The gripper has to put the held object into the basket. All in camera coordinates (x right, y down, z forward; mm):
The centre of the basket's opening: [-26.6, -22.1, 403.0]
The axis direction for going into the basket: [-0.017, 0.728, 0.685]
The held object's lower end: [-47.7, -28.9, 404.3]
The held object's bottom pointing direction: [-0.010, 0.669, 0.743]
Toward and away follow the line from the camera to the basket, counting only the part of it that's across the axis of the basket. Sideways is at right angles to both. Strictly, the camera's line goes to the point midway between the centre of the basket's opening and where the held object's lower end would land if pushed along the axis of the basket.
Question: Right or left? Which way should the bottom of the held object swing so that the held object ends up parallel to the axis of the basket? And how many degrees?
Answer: 1 degree left

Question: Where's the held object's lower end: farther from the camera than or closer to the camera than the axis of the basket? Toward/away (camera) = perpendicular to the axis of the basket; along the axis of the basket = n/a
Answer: Farther

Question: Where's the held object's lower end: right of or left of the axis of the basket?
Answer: Left

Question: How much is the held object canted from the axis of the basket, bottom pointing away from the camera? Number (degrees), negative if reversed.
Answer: 5
